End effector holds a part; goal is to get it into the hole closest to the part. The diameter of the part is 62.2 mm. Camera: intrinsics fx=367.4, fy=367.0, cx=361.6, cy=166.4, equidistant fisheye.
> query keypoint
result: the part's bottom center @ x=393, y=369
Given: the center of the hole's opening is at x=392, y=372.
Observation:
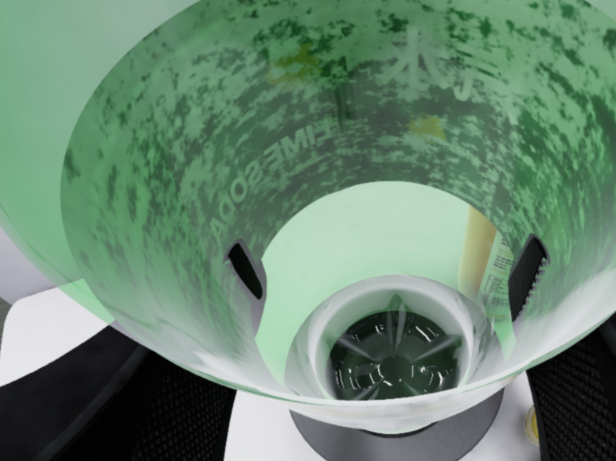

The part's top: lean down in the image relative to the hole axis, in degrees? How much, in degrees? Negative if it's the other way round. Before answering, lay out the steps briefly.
Bottom at x=393, y=369
50 mm back along its center line: x=390, y=344
If it were straight, that would be at x=382, y=342
The difference has a component of 2.2 px down in the image
At about 2.72 px/mm, that's 2.2 / 2.72 = 0.8 mm
Its top leans asin(0.8 / 50) = 1° that way, so its bottom points up in the image
Answer: +1
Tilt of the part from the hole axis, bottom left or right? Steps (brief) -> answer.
Bottom at x=393, y=369
50 mm back along its center line: x=390, y=344
If it were straight, that would be at x=382, y=342
The difference has a component of 7.8 px right
At about 2.93 px/mm, that's 7.8 / 2.93 = 2.7 mm
Its top leans asin(2.7 / 50) = 3° that way, so its bottom points left
Answer: left
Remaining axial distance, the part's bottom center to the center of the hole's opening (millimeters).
Hard to tell when looking along the axis: roughly 0 to 11 mm. A look from the side would settle it.
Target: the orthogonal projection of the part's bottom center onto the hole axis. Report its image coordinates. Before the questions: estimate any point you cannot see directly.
x=392, y=370
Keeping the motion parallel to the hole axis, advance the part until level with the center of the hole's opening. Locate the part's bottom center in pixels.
x=393, y=371
